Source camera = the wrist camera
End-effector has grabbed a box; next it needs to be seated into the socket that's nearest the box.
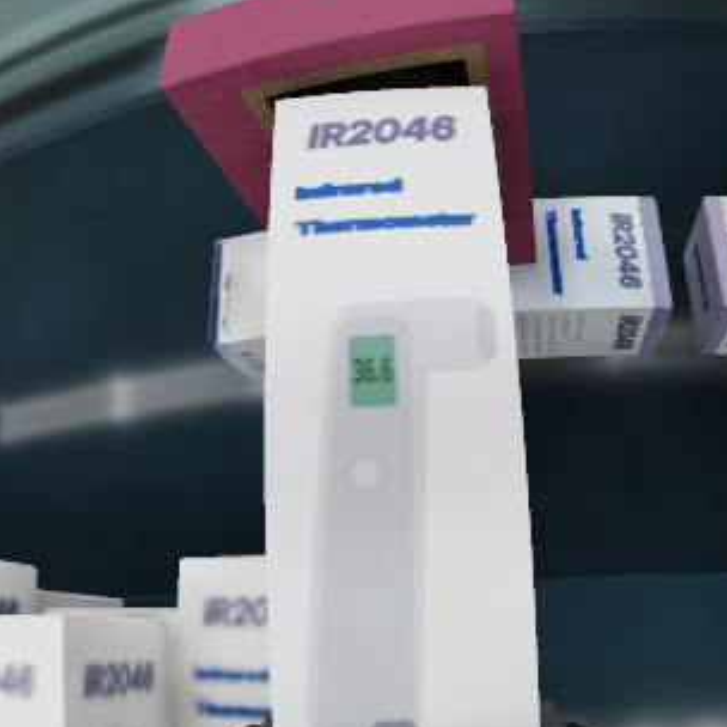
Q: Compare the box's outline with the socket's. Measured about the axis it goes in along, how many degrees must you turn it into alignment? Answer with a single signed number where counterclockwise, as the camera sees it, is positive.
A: +9.3 degrees

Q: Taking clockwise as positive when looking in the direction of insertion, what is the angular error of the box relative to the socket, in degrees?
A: 9.3°

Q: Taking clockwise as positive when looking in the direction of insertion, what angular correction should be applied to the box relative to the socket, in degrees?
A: -9.3°

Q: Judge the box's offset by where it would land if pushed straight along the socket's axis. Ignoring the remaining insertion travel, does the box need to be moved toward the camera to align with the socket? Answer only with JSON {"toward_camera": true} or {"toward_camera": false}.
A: {"toward_camera": false}

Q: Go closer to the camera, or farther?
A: Farther.
